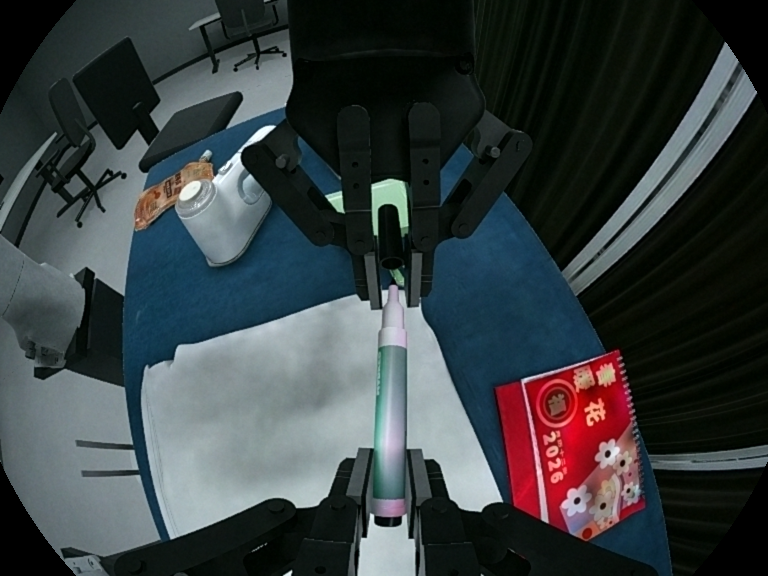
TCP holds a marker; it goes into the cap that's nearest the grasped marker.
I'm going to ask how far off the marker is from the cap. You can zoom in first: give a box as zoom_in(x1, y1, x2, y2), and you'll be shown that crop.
zoom_in(350, 250, 450, 350)
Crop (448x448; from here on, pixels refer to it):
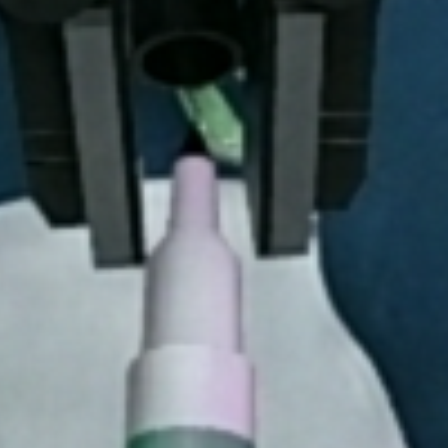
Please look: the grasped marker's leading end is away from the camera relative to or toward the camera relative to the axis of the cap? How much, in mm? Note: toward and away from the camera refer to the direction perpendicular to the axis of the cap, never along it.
toward, 0.3 mm
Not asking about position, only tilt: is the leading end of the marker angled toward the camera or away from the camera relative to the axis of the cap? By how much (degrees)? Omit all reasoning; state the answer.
away, 7°
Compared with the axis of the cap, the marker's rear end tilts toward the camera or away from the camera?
toward
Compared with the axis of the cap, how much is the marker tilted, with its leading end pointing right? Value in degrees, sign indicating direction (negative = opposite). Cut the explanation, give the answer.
4
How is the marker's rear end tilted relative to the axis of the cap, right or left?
left
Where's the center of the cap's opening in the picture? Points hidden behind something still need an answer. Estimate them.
[187, 61]
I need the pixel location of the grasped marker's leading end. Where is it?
[195, 129]
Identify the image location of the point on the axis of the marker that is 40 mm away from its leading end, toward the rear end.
[190, 418]
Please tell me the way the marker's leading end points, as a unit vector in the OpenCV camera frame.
[0.03, -0.84, 0.55]
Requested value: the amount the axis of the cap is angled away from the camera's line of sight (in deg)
59°
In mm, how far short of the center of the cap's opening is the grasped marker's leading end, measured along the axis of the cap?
10.5 mm
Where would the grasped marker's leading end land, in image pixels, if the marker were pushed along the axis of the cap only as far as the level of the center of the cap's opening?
[189, 60]
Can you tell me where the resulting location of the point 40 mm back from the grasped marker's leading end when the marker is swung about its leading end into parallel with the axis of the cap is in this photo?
[216, 430]
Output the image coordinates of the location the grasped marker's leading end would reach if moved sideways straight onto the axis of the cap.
[192, 130]
